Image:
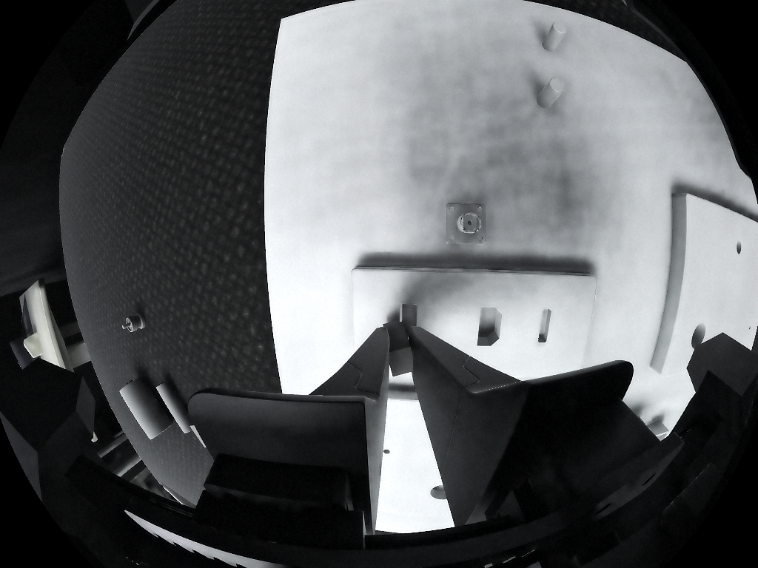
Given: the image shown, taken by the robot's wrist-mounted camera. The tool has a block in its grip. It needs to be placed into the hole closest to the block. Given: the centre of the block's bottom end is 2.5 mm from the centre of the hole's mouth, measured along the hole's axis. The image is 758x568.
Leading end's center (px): (394, 341)
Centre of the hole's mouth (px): (407, 325)
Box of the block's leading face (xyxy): [382, 320, 406, 361]
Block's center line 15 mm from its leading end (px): (398, 352)
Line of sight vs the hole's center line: 19.9°
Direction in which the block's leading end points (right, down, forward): [-0.04, -0.09, 1.00]
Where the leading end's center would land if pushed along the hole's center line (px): (395, 339)
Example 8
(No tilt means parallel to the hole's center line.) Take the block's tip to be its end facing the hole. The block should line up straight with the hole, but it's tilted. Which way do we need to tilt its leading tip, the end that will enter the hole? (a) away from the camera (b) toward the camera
b
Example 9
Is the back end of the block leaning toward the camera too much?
Yes
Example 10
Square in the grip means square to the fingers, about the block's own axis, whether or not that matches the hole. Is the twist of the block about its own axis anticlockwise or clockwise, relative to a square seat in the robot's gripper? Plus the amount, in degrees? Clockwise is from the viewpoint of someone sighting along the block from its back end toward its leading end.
13.7° anticlockwise
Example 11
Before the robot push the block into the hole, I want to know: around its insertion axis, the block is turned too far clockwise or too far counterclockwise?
Too far counterclockwise
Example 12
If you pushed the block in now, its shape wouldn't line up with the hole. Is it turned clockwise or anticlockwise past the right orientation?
It's turned anticlockwise past it.
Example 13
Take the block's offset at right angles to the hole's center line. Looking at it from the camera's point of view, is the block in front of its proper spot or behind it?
behind
